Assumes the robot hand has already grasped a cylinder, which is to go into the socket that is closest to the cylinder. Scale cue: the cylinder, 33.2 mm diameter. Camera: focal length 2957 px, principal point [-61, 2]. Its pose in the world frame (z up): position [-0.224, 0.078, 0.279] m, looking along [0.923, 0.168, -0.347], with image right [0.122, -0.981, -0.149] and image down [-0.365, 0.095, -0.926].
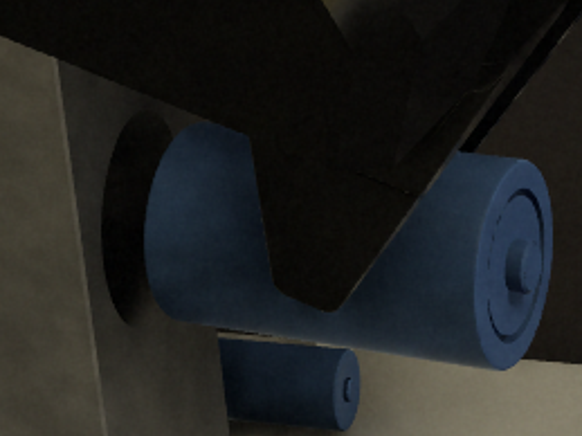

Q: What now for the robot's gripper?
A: Tilt the cylinder's back end 4.2 degrees toward the top of the picture and 5.8 degrees further from the camera, pivoting on its leading end. Then slide it straight in.

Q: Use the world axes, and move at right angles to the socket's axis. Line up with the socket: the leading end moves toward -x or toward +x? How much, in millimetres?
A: -x, 0.4 mm

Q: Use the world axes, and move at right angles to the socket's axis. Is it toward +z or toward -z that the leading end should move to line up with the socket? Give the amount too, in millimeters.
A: +z, 0.1 mm

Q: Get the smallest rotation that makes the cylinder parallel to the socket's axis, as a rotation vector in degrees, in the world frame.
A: [-1, 0, 7]

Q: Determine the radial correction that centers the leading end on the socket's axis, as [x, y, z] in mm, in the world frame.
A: [-0.4, 0.1, 0.1]

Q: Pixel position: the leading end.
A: [187, 220]

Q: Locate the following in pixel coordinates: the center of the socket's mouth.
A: [143, 218]

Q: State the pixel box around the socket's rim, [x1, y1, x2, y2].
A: [101, 109, 182, 328]

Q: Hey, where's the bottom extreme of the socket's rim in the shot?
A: [138, 329]

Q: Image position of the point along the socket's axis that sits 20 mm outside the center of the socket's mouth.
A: [256, 224]

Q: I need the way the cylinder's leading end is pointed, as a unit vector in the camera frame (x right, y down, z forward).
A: [-0.84, -0.08, 0.53]

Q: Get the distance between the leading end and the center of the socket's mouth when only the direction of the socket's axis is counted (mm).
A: 7.6 mm

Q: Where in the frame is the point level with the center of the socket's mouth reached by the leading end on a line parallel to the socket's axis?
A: [144, 218]

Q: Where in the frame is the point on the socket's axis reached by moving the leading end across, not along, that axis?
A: [186, 221]

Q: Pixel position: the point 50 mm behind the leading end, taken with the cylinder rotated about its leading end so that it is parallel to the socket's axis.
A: [480, 236]
